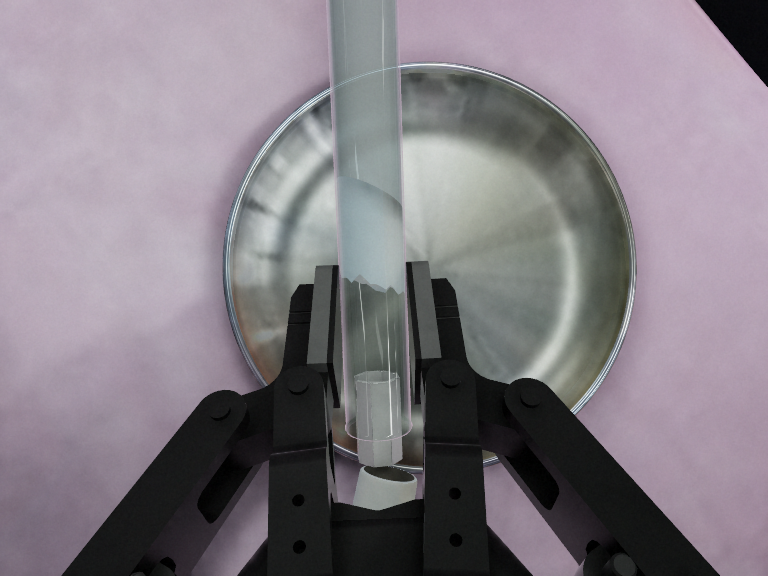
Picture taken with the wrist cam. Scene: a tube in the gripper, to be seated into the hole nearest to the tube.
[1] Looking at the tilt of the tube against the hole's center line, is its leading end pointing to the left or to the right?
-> Right
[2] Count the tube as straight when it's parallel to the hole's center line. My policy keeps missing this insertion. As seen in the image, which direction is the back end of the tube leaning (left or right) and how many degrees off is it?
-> Left, 12 degrees
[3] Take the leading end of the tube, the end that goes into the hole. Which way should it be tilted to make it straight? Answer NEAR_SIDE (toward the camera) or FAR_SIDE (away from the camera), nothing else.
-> NEAR_SIDE
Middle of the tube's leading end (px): (379, 457)
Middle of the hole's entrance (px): (389, 473)
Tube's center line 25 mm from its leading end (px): (376, 380)
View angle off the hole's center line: 76 degrees
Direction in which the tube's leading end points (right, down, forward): [0.04, 0.99, 0.14]
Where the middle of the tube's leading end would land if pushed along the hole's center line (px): (377, 469)
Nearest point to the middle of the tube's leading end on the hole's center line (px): (391, 461)
